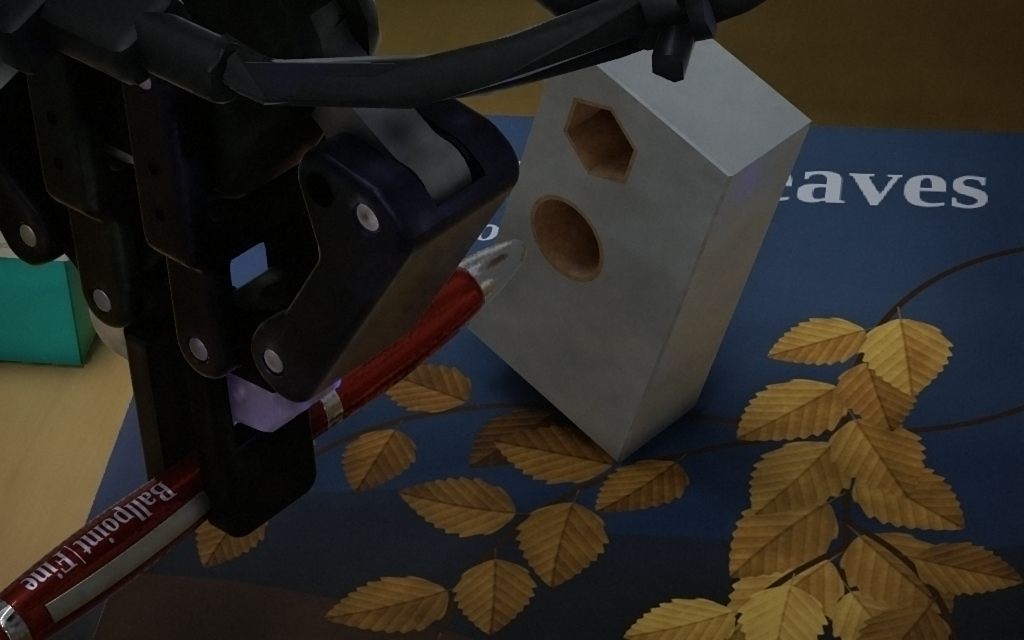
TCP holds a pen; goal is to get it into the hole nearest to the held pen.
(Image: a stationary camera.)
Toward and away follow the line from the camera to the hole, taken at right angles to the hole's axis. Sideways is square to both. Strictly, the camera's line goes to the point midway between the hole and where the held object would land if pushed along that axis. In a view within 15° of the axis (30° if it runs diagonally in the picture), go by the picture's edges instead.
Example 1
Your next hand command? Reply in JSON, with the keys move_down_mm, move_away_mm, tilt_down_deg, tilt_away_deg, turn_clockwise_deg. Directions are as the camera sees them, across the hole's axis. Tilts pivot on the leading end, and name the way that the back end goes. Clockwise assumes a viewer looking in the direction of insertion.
{"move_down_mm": 3.6, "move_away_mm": 3.0, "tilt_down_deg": -2, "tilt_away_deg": -4, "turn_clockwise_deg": 0}
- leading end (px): (520, 247)
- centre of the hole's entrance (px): (566, 238)
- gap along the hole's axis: 12.3 mm
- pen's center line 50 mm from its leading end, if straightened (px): (335, 372)
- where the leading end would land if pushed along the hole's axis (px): (563, 218)
